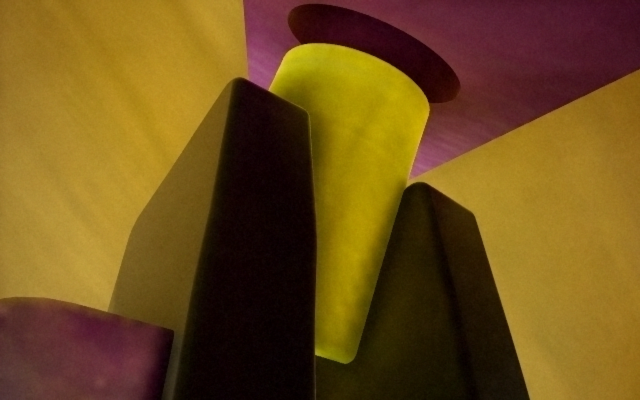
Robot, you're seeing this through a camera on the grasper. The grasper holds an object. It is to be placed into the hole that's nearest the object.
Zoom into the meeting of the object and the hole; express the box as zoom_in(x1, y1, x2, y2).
zoom_in(220, 0, 540, 320)
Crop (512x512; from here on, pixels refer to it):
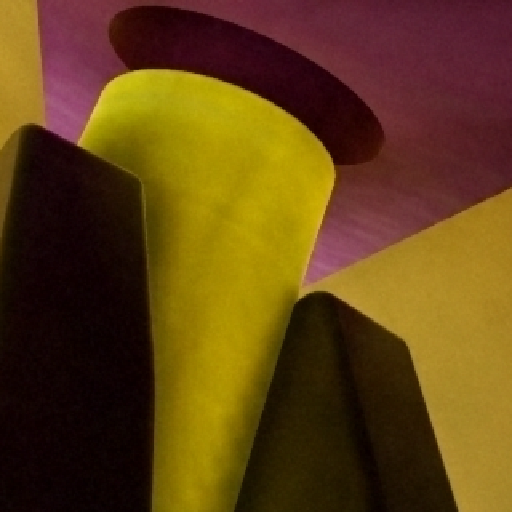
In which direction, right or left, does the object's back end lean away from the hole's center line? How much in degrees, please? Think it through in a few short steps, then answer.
Leading end at (216, 142)
10 mm back along its center line: (161, 280)
If it were straight, that would be at (152, 282)
The difference has a component of 7.9 px right
At about 16.04 px/mm, that's 7.9 / 16.04 = 0.5 mm
Its back end leans asin(0.5 / 10) = 3° that way, so its leading end points left
=> 3° right
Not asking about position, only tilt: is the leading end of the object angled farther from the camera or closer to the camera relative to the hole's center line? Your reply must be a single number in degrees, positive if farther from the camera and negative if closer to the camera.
9
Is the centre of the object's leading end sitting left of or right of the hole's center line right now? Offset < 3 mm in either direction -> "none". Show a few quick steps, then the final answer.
Leading end at (216, 142), hole at (243, 92)
Gap along the axis ≈ 3.7 mm
Pushed straight in, it lands at (239, 92)
Its miss has a component of 4.0 px left
Scale that way ≈ 15.51 px/mm
Offset = 4.0 / 15.51 = 0.3 mm
=> none
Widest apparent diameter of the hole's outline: 302 px
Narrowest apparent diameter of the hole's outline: 105 px
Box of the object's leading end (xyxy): [101, 67, 336, 205]
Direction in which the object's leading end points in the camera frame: [0.35, -0.90, 0.26]
